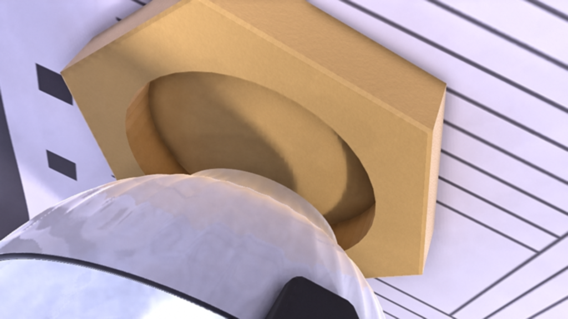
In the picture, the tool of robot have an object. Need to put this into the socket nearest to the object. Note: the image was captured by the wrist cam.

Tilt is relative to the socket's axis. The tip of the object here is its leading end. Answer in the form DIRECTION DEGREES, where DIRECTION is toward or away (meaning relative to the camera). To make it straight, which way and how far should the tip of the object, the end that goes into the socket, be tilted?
toward 3
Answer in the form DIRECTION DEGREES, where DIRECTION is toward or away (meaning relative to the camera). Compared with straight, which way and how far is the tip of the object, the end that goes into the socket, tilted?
away 3
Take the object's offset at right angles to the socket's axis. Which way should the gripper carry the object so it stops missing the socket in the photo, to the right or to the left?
It should carry it to the left.
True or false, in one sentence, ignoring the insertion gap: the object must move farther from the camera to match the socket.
False, it must not move farther from the camera.
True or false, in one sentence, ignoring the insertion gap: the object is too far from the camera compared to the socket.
True, it is too far from the camera.
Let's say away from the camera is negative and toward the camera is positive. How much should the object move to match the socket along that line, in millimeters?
+7 mm
